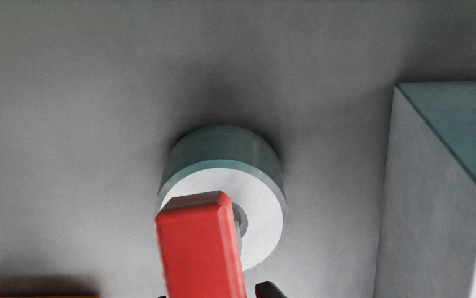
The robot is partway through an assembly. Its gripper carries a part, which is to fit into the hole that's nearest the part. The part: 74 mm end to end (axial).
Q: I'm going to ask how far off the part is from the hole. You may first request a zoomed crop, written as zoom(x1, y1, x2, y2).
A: zoom(180, 128, 350, 298)
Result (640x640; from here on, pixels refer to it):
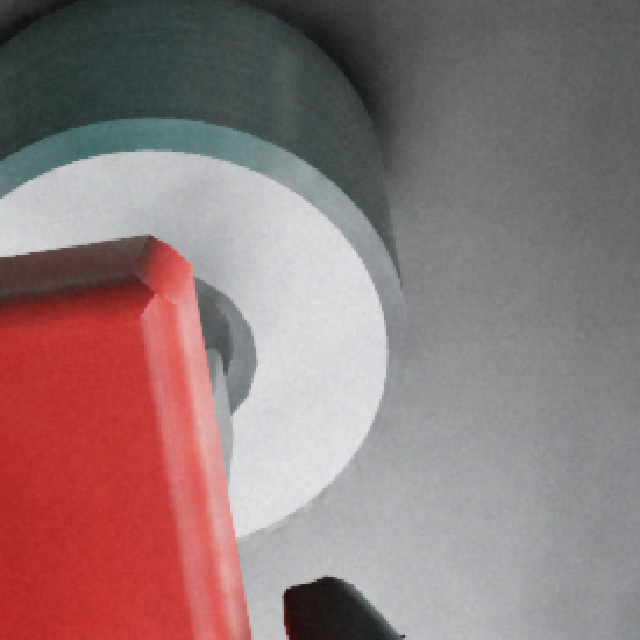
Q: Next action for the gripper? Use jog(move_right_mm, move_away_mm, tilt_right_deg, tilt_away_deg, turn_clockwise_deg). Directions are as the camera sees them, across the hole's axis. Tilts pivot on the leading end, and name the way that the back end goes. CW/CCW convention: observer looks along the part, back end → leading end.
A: jog(-2.3, -0.6, 3, 20, 0)
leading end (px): [180, 400]
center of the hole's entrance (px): [154, 359]
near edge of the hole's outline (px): [156, 275]
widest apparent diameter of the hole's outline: 191 px
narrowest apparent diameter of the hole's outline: 162 px
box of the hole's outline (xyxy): [58, 276, 250, 439]
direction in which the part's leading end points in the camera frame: [0.03, -0.08, 1.00]
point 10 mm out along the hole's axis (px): [151, 425]
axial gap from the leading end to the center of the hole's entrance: 5 mm
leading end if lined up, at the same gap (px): [152, 393]
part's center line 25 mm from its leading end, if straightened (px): [176, 591]
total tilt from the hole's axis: 20 degrees
